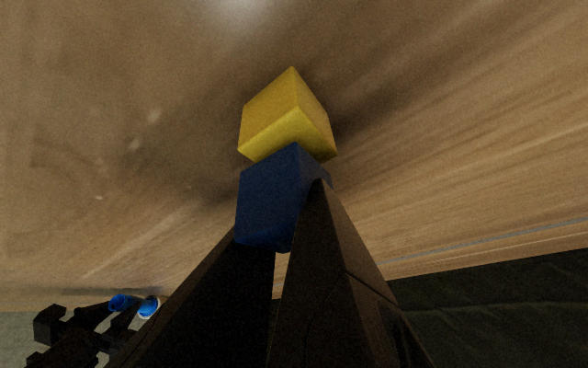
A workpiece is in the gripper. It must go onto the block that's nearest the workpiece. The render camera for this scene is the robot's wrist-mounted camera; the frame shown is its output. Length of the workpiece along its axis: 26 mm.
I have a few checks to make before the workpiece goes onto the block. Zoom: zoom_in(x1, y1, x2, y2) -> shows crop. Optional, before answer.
zoom_in(160, 70, 370, 280)
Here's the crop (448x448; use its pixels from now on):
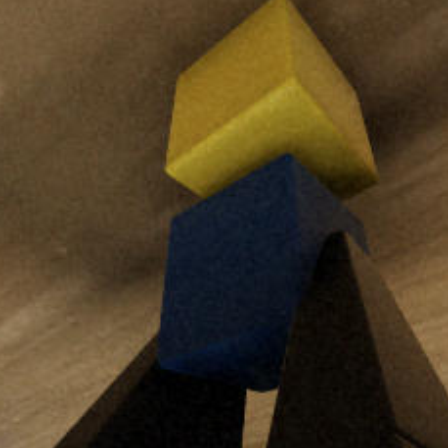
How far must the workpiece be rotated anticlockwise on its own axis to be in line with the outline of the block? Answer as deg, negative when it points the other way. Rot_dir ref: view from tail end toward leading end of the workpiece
0
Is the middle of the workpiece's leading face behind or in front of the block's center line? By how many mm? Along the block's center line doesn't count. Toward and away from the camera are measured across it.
5 mm behind
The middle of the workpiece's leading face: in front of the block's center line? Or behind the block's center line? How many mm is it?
5 mm behind
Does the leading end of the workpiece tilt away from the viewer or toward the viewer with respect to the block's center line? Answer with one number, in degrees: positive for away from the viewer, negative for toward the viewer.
-3
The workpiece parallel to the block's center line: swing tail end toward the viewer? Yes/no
Yes
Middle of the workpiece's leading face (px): (269, 219)
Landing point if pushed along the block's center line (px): (268, 200)
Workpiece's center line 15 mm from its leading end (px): (274, 296)
